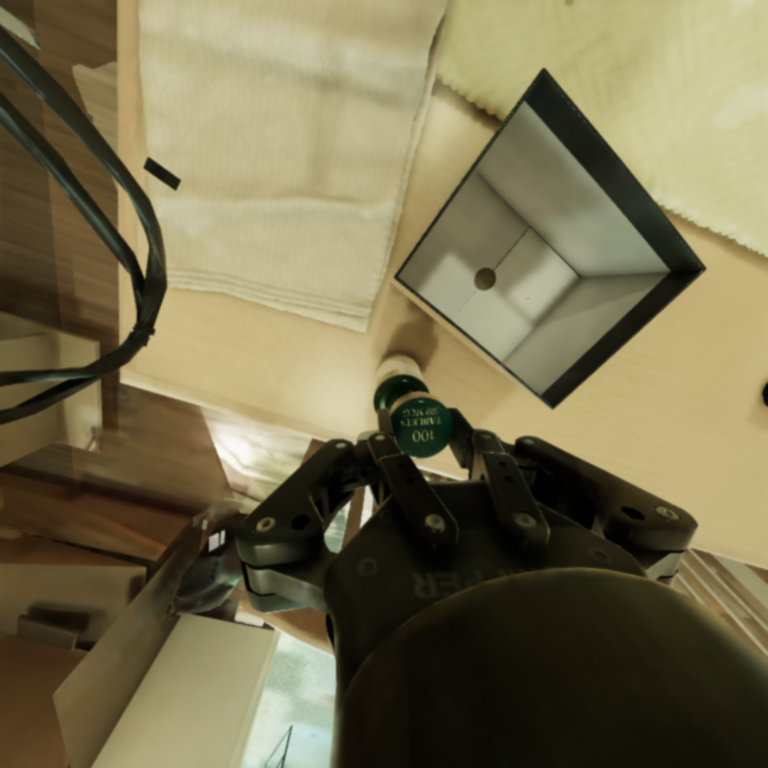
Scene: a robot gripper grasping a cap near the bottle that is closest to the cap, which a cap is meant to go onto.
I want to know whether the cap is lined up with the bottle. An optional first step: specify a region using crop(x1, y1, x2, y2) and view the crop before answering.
crop(330, 340, 480, 490)
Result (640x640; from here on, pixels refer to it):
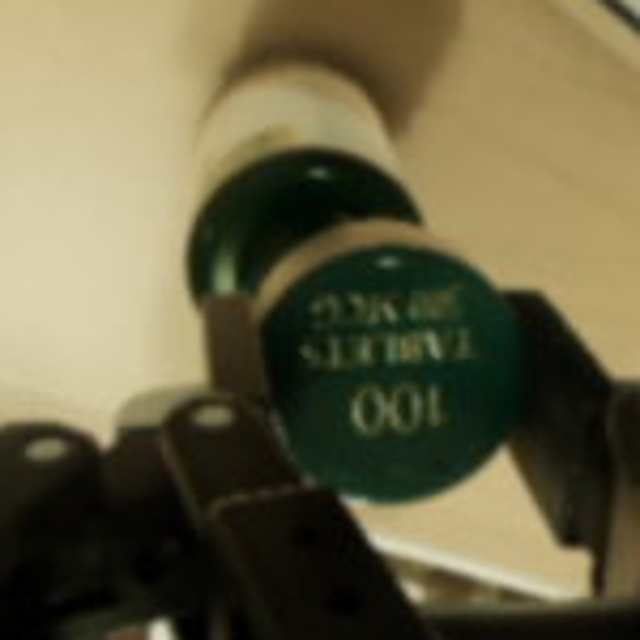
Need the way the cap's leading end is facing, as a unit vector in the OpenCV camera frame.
[-0.02, -0.25, 0.97]
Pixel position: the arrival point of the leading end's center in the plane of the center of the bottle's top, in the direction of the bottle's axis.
(351, 257)
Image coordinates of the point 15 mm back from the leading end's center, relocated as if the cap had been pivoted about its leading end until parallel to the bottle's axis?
(386, 393)
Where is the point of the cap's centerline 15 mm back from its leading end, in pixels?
(389, 383)
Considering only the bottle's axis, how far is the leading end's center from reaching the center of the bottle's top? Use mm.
32.2 mm
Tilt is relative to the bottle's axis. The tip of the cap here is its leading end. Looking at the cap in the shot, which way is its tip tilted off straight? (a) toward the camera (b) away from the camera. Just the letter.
b
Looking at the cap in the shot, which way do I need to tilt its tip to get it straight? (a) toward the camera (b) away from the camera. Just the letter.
a
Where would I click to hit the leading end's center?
(373, 342)
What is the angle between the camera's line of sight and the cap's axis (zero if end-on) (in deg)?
24 degrees
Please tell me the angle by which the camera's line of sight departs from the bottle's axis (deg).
27 degrees
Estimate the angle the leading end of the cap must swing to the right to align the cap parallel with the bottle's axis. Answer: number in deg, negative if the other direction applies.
2
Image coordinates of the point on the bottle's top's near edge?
(300, 245)
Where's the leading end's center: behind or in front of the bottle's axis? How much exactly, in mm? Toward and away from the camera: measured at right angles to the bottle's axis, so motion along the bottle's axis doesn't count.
in front, 11.3 mm
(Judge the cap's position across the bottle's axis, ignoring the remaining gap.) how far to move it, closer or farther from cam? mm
farther, 11.3 mm
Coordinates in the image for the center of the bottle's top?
(316, 321)
